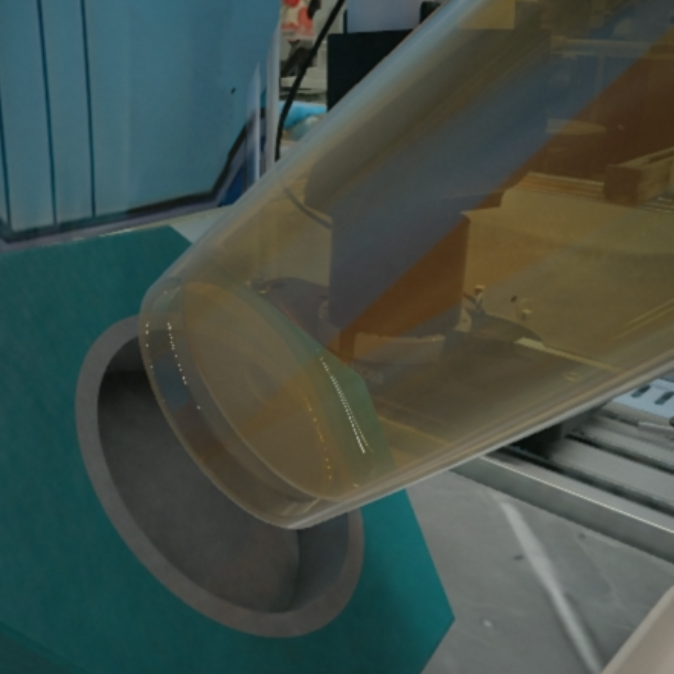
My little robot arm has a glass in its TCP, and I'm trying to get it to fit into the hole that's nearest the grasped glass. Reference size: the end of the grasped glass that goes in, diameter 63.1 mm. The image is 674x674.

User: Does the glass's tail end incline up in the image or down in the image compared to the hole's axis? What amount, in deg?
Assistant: Down, 6°

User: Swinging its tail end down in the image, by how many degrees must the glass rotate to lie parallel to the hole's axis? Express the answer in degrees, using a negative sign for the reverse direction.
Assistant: -6

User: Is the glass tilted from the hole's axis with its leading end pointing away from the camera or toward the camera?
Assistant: Toward

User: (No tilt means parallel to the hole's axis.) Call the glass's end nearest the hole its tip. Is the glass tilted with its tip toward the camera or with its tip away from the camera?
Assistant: It's tilted 9° with its tip toward the camera.

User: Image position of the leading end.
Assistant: [239, 398]

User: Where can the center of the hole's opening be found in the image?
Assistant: [233, 459]

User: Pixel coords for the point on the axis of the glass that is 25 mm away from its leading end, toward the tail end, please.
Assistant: [334, 336]

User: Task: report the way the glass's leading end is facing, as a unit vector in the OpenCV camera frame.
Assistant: [-0.77, 0.53, 0.37]

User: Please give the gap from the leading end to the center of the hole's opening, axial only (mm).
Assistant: 9.6 mm

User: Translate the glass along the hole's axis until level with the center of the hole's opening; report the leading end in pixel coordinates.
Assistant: [211, 422]

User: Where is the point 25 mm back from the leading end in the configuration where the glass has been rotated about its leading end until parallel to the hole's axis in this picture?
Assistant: [320, 330]
